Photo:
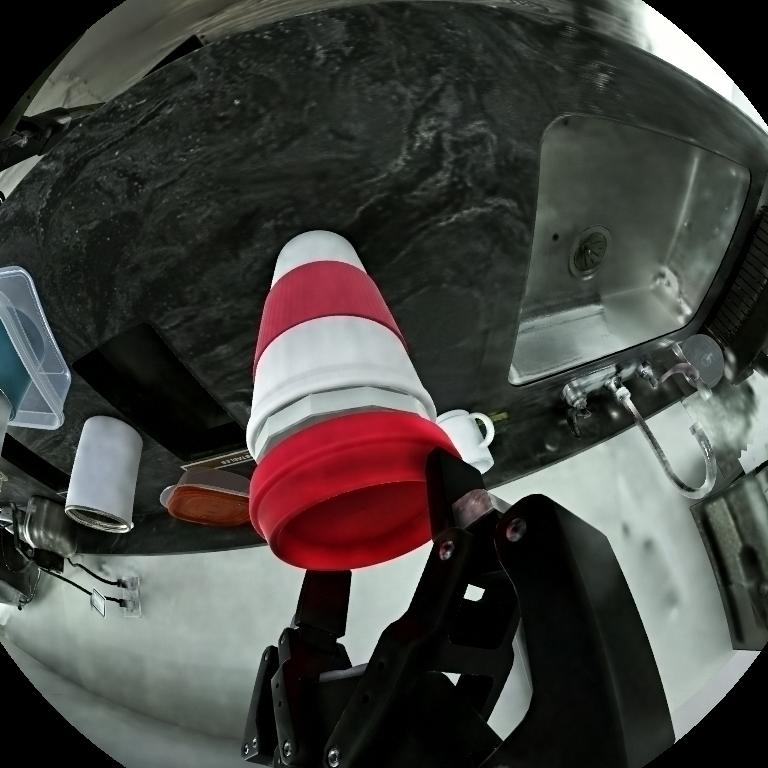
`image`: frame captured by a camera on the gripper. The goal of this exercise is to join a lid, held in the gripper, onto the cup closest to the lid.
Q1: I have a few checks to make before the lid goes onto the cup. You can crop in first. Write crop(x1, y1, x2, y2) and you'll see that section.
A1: crop(140, 270, 520, 650)
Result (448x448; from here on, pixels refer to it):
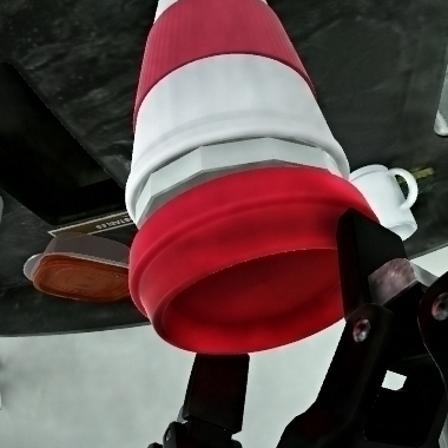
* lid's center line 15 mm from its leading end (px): (265, 292)
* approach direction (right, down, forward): [-0.22, -0.76, 0.61]
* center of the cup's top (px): (244, 223)
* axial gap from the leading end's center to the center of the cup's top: 14.5 mm
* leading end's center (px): (255, 257)
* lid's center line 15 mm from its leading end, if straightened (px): (263, 296)
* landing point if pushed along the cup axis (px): (248, 222)
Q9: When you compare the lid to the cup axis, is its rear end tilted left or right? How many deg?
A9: 4 degrees right
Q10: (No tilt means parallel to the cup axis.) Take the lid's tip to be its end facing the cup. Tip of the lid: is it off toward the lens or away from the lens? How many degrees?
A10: Away from the lens, 12°
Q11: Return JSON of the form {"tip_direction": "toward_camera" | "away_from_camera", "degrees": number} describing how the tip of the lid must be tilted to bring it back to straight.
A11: {"tip_direction": "toward_camera", "degrees": 12}
